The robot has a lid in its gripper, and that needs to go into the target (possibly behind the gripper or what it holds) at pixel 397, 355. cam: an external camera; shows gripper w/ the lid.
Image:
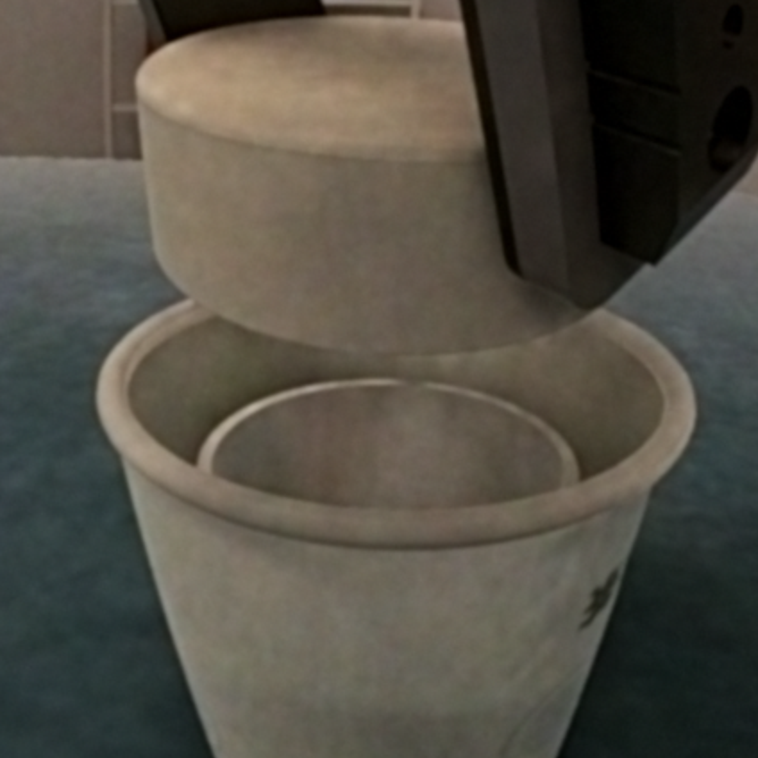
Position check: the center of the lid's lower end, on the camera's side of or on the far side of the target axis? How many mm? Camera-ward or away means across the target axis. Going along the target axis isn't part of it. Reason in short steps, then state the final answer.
Lower end at (392, 226), target at (397, 355)
Gap along the axis ≈ 17.6 mm
Pushed straight in, it lands at (388, 370)
Its miss has a component of 14.6 px towards the camera
Scale that way ≈ 3.29 px/mm
Offset = 14.6 / 3.29 = 4.4 mm
Final answer: camera's side, 4.4 mm
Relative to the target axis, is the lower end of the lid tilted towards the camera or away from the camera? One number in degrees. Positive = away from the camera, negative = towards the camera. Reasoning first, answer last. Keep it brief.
Lower end at (392, 226)
10 mm back along its center line: (396, 142)
If it were straight, that would be at (394, 138)
The difference has a component of 2.3 px towards the camera
At about 1.29 px/mm, that's 2.3 / 1.29 = 1.8 mm
Its top leans asin(1.8 / 10) = 10° that way, so its lower end points away from the camera
Final answer: 10
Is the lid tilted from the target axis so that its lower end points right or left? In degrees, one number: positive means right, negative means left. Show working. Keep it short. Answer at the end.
Lower end at (392, 226)
10 mm back along its center line: (396, 142)
If it were straight, that would be at (394, 138)
The difference has a component of 1.7 px right
At about 9.18 px/mm, that's 1.7 / 9.18 = 0.2 mm
Its top leans asin(0.2 / 10) = 1° that way, so its lower end points left
Final answer: -1
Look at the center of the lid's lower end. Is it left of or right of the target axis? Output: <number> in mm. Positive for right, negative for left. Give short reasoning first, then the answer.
Lower end at (392, 226), target at (397, 355)
Gap along the axis ≈ 17.6 mm
Pushed straight in, it lands at (388, 370)
Its miss has a component of 8.2 px left
Scale that way ≈ 8.23 px/mm
Offset = 8.2 / 8.23 = 1.0 mm
Final answer: -1.0
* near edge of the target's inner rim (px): (395, 507)
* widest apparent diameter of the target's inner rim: 545 px
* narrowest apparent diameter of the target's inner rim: 233 px
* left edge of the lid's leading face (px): (162, 215)
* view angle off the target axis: 67°
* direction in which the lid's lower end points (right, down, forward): [-0.07, 0.91, 0.41]
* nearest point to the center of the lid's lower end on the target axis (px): (401, 217)
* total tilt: 10°
